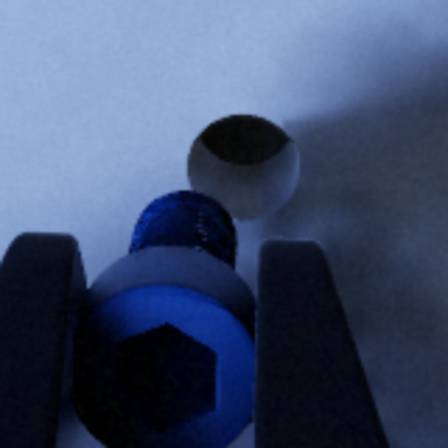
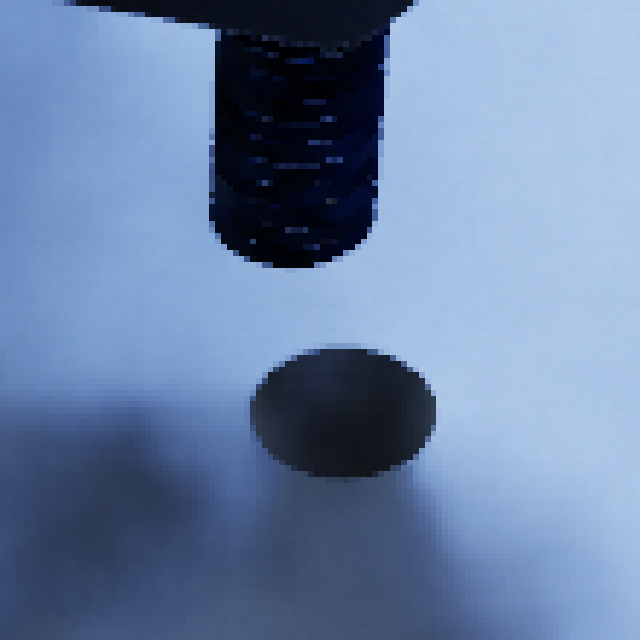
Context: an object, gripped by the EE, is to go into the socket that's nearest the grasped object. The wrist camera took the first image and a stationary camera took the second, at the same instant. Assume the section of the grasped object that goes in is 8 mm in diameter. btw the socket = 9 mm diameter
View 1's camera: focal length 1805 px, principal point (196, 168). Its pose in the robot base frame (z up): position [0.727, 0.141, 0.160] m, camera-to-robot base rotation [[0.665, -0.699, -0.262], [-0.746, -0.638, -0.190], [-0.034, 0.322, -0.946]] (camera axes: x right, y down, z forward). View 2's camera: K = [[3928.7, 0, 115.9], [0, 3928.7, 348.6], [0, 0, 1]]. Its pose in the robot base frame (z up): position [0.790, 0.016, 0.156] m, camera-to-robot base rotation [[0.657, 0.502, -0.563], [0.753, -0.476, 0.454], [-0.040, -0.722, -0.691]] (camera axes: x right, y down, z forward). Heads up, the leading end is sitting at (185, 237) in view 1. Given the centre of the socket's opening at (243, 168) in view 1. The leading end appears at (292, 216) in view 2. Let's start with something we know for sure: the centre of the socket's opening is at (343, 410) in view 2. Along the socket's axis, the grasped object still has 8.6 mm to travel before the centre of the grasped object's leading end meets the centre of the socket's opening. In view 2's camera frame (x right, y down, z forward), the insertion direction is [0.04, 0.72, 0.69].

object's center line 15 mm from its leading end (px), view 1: (174, 304)
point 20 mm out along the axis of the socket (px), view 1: (240, 258)
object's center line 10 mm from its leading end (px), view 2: (301, 57)
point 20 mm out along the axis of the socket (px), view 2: (343, 99)
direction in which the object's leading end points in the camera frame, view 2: [-0.01, 0.72, 0.69]
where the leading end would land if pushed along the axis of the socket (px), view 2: (294, 345)
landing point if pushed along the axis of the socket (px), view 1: (189, 200)

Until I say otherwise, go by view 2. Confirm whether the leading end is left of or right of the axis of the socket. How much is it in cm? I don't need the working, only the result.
0.24 cm left

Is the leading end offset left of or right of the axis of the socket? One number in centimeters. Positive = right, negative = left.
-0.24

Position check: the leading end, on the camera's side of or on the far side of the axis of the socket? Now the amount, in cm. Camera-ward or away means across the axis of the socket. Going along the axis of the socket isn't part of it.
0.47 cm to the far side

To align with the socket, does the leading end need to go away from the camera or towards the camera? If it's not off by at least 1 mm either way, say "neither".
towards
